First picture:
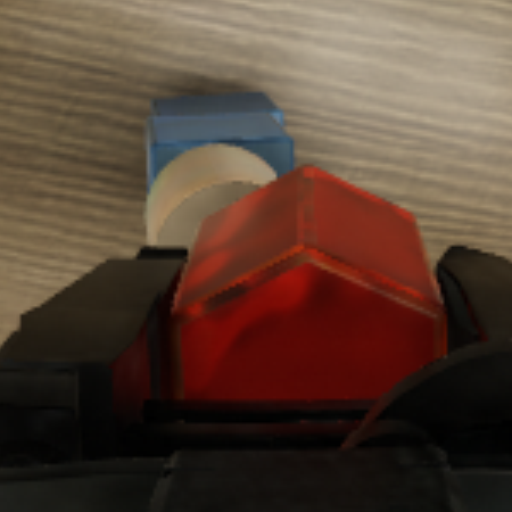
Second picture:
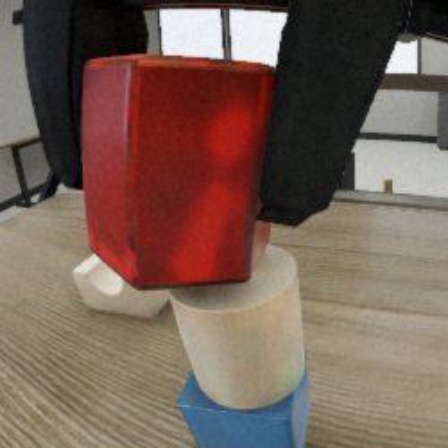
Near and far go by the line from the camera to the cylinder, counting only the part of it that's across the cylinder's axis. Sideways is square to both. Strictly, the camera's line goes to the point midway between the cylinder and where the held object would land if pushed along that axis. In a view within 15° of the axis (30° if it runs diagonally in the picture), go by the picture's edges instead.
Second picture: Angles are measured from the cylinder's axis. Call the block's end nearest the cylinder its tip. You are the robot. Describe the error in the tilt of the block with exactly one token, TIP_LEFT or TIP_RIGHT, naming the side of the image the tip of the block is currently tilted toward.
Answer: TIP_LEFT
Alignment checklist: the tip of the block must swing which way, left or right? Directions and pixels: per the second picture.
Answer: right
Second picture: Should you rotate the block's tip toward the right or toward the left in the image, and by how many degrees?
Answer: Toward the right, 11°
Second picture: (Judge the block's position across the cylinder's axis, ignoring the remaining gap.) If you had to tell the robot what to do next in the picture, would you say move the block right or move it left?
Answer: I'd say move it right.
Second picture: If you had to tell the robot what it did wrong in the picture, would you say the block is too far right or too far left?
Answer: I'd say it's too far left.
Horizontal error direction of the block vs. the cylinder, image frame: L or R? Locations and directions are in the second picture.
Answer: L
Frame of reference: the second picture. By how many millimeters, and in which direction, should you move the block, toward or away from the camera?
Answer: 6.9 mm toward the camera
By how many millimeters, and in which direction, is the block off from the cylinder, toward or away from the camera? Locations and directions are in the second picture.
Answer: 6.9 mm away from the camera
